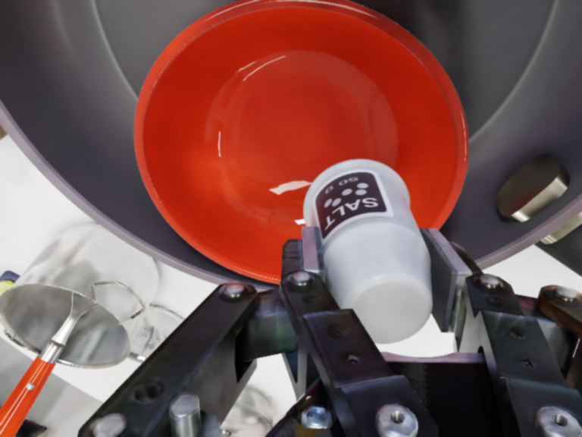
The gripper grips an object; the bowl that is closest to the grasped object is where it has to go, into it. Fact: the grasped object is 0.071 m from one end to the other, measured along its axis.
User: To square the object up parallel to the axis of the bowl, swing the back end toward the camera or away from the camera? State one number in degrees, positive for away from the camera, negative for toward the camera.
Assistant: 10
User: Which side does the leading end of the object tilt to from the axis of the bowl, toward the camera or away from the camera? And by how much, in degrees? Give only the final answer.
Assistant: away, 10°
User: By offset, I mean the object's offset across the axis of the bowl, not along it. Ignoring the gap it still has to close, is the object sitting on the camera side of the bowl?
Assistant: Yes
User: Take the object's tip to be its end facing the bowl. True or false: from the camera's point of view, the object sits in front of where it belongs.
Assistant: True
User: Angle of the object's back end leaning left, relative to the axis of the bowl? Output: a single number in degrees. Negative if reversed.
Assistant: -6
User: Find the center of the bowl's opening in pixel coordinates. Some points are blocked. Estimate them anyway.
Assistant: [295, 174]
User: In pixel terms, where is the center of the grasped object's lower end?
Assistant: [355, 207]
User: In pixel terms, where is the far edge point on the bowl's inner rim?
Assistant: [292, 281]
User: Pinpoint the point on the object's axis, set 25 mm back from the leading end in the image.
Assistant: [364, 236]
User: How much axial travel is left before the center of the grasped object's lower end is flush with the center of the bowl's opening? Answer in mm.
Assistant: 26 mm
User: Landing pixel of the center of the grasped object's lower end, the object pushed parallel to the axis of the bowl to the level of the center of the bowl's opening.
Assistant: [355, 175]
